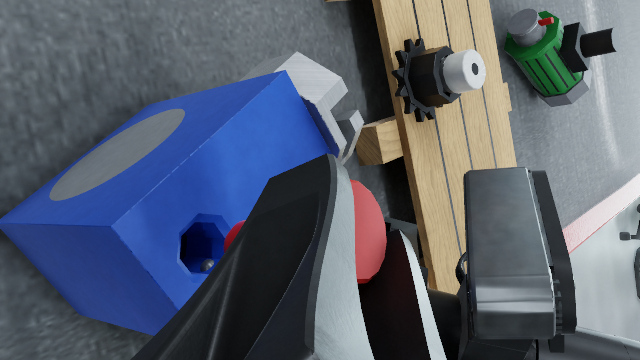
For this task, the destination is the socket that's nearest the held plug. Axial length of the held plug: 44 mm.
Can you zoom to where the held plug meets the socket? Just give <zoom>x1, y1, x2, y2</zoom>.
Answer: <zoom>100, 40, 420, 360</zoom>
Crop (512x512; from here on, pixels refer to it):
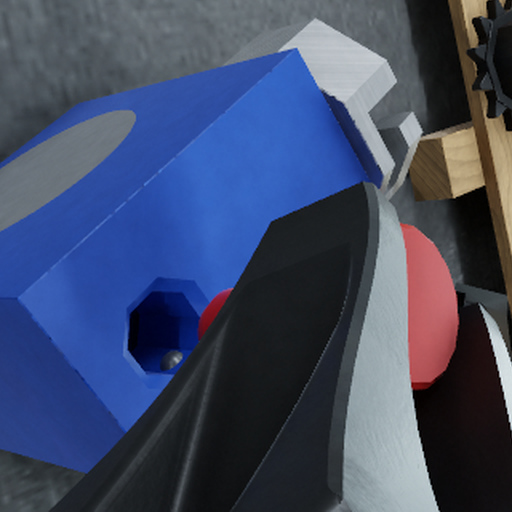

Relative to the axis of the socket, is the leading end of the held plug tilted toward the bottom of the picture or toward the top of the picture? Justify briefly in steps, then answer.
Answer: Leading end at (221, 334)
30 mm back along its center line: (346, 314)
If it were straight, that would be at (336, 340)
The difference has a component of 26.3 px toward the top of the picture
At about 6.15 px/mm, that's 26.3 / 6.15 = 4.3 mm
Its rear end leans asin(4.3 / 30) = 8° that way, so its leading end points toward the bottom of the picture
So: Down

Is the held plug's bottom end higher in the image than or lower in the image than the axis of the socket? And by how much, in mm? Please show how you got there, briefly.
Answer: Leading end at (221, 334), socket at (172, 333)
Gap along the axis ≈ 19.1 mm
Pushed straight in, it lands at (162, 331)
Its miss has a component of 1.9 px toward the top of the picture
Scale that way ≈ 5.03 px/mm
Offset = 1.9 / 5.03 = 0.4 mm
So: Higher, 0.4 mm

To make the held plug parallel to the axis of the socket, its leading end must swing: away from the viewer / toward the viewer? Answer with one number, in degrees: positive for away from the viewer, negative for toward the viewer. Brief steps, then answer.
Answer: Leading end at (221, 334)
30 mm back along its center line: (346, 314)
If it were straight, that would be at (336, 340)
The difference has a component of 10.7 px away from the viewer
At about 4.3 px/mm, that's 10.7 / 4.3 = 2.5 mm
Its rear end leans asin(2.5 / 30) = 5° that way, so its leading end points toward the viewer
So: 5

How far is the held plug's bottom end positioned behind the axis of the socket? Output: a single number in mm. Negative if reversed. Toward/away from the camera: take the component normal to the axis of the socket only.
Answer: -2.3

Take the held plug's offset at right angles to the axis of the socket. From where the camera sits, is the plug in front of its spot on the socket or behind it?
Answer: in front
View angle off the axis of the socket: 35 degrees
